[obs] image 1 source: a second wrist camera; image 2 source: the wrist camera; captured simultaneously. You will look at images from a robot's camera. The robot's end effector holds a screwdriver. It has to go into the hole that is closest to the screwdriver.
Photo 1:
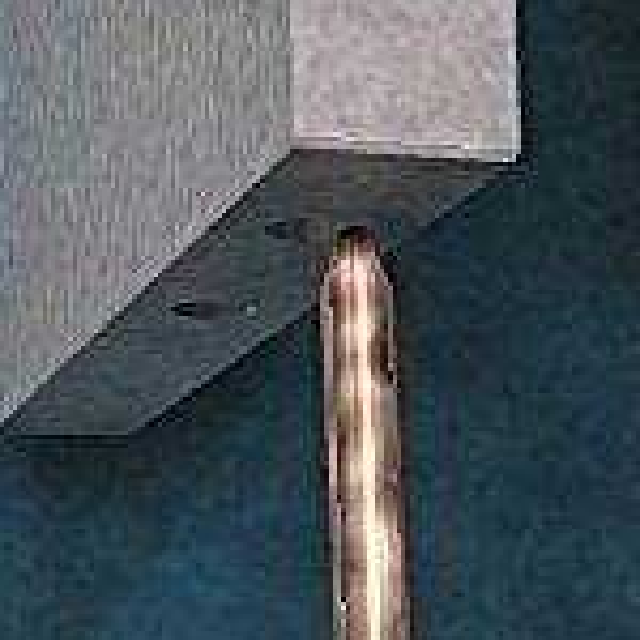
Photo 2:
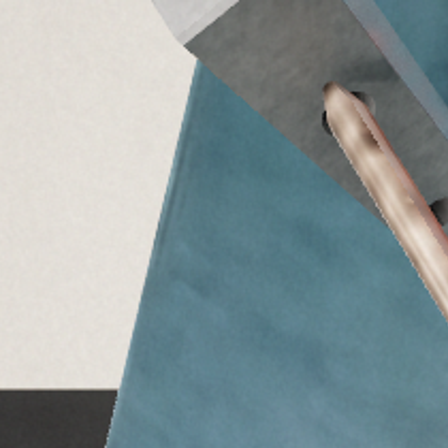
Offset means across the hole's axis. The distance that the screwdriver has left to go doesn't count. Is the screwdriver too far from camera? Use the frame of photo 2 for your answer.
No

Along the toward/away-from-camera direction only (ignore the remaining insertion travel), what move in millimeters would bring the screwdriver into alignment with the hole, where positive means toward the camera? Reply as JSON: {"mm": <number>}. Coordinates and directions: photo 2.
{"mm": -6.9}

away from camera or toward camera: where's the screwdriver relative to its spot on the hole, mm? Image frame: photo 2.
toward camera, 6.9 mm

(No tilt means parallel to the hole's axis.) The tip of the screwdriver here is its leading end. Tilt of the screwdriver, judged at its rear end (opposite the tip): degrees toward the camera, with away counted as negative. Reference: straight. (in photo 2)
5°

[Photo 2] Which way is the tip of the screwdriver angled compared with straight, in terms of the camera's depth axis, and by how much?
Away from the camera, 5°
